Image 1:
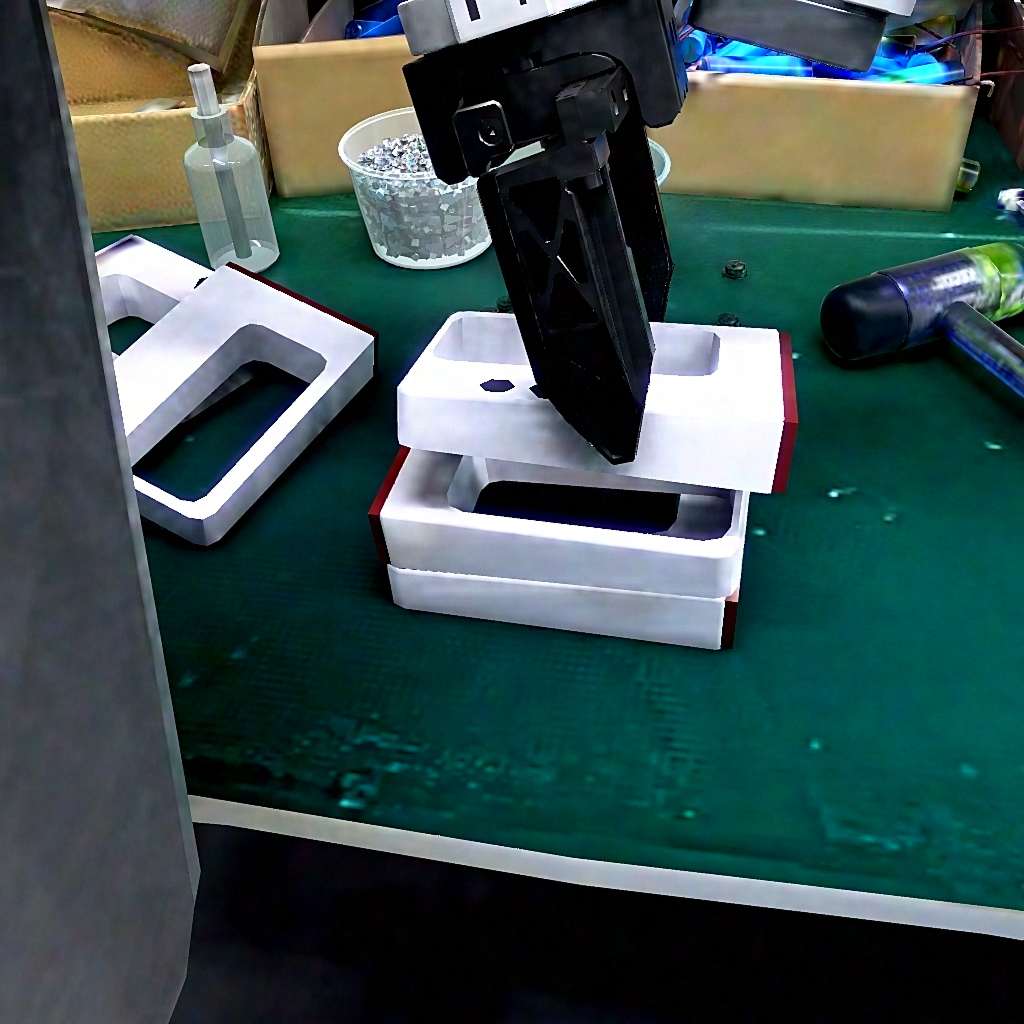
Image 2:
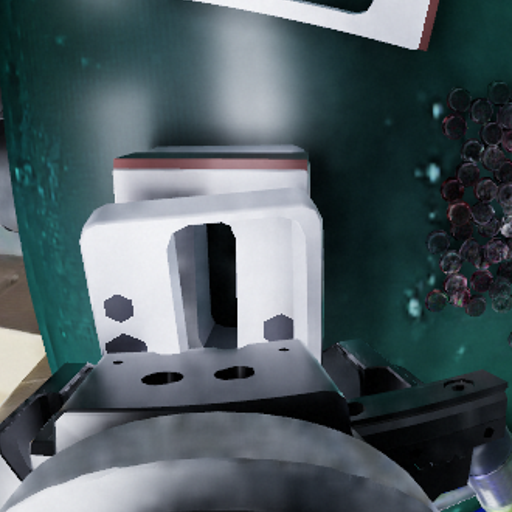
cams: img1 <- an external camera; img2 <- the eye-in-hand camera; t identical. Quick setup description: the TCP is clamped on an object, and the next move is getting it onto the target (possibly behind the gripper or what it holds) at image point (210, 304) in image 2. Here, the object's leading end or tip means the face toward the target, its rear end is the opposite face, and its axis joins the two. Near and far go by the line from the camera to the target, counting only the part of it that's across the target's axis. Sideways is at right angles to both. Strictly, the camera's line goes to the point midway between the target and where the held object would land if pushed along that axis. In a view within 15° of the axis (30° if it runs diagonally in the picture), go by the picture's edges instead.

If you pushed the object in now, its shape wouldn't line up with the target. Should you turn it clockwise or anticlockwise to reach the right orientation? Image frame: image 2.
Turn it clockwise.
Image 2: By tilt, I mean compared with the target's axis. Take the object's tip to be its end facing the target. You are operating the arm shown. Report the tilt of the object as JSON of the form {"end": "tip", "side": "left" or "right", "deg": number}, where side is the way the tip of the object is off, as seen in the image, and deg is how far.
{"end": "tip", "side": "left", "deg": 14}
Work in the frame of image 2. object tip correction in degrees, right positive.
14
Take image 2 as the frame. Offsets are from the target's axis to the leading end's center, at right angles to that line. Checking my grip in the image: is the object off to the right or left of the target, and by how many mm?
Right, 6 mm
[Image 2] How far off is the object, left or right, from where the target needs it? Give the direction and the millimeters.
6 mm right
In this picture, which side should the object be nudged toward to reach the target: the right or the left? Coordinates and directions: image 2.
It should be nudged toward the left.
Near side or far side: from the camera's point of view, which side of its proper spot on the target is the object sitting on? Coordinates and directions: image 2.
Far side
